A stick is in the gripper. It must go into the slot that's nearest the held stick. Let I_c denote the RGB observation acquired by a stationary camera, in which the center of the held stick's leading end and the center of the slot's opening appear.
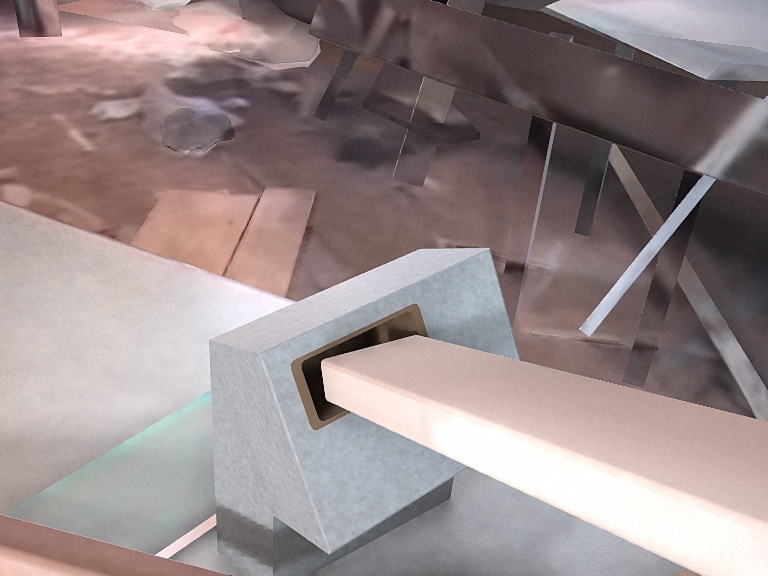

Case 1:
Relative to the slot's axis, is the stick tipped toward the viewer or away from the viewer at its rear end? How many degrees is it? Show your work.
If it were straight, the stick would be seen about 32° from end-on
It's seen about 31° from end-on
Its rear end leans 32 - 31 = 1° toward the viewer, so its leading end points away from the viewer
Answer: 1° toward
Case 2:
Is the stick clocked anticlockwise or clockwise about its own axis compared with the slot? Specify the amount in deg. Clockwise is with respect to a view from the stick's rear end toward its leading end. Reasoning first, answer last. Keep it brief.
Across its leading end, its midline runs from (371, 346) to (376, 387)
Matched to the slot, that would run from (368, 347) to (379, 386)
So it's rolled about 10° clockwise
Answer: 10° clockwise
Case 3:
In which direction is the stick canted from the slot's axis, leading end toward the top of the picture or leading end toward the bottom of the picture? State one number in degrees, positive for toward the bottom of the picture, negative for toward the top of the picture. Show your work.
Leading end at (374, 367)
50 mm back along its center line: (510, 413)
If it were straight, that would be at (516, 400)
The difference has a component of 13.9 px toward the bottom of the picture
At about 5.56 px/mm, that's 13.9 / 5.56 = 2.5 mm
Its rear end leans asin(2.5 / 50) = 3° that way, so its leading end points toward the top of the picture
Answer: -3
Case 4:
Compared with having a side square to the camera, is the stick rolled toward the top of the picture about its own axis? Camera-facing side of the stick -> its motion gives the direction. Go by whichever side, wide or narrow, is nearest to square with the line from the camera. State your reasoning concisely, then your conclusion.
Across its leading end, its midline runs from (371, 346) to (376, 387)
Square to the camera, that would run from (381, 346) to (367, 387)
So it's rolled about 30° toward the bottom of the picture
Answer: No
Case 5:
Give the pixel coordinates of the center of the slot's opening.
(367, 364)
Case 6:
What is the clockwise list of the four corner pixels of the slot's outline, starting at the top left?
(299, 362), (411, 309), (428, 366), (320, 423)
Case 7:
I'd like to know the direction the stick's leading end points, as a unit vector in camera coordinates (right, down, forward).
[-0.51, -0.08, 0.86]
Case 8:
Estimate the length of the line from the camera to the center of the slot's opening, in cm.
18.6 cm
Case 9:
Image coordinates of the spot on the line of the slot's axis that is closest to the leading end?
(372, 366)
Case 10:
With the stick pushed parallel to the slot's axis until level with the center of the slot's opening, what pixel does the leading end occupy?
(368, 365)
